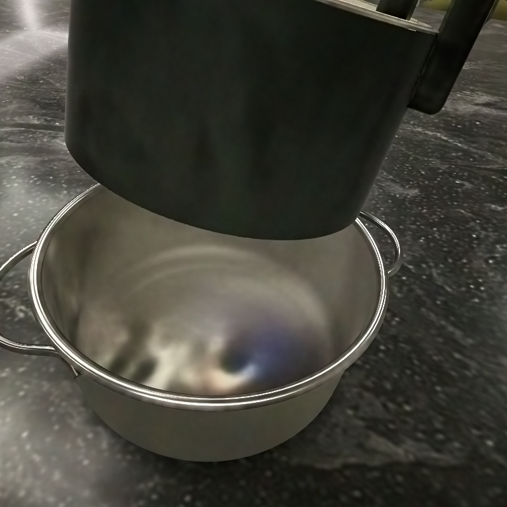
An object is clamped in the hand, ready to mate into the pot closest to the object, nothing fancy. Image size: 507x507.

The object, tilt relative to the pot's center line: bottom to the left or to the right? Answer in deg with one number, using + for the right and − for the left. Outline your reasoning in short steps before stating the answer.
Bottom at (222, 156)
30 mm back along its center line: (249, 52)
If it were straight, that would be at (227, 52)
The difference has a component of 21.6 px to the right
At about 3.86 px/mm, that's 21.6 / 3.86 = 5.6 mm
Its upper end leans asin(5.6 / 30) = 11° that way, so its bottom points to the left
Answer: -11
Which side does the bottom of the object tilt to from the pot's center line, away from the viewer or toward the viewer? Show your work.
If it were straight, the object would be seen about 60° from end-on
It's seen about 68° from end-on
Its upper end leans 68 - 60 = 8° away from the viewer, so its bottom points toward the viewer
Answer: Toward
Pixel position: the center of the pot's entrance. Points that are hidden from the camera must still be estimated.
(216, 246)
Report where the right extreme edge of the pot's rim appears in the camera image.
(376, 254)
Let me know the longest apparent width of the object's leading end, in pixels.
306 px
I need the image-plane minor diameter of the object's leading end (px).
120 px
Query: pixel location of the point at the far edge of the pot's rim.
(220, 161)
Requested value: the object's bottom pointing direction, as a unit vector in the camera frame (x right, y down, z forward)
[-0.27, 0.80, 0.54]
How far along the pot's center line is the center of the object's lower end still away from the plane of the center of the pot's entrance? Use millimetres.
36.4 mm
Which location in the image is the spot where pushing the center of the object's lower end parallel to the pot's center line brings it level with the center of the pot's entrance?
(218, 247)
